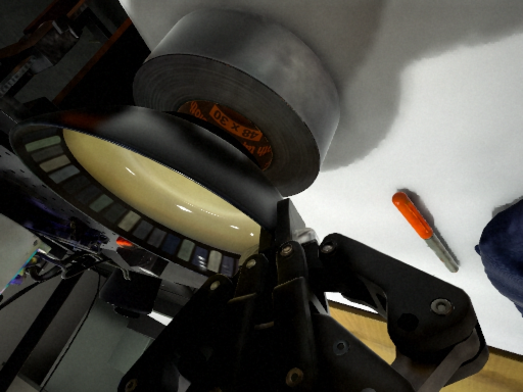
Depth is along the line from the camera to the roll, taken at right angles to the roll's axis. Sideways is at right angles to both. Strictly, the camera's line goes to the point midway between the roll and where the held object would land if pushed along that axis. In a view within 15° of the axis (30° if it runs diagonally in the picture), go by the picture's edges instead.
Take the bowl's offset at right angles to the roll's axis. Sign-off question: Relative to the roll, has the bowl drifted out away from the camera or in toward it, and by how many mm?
Out away from the camera, 9.6 mm
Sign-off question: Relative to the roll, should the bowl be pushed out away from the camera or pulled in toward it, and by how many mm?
In toward the camera, 9.6 mm
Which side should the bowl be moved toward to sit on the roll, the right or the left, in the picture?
right
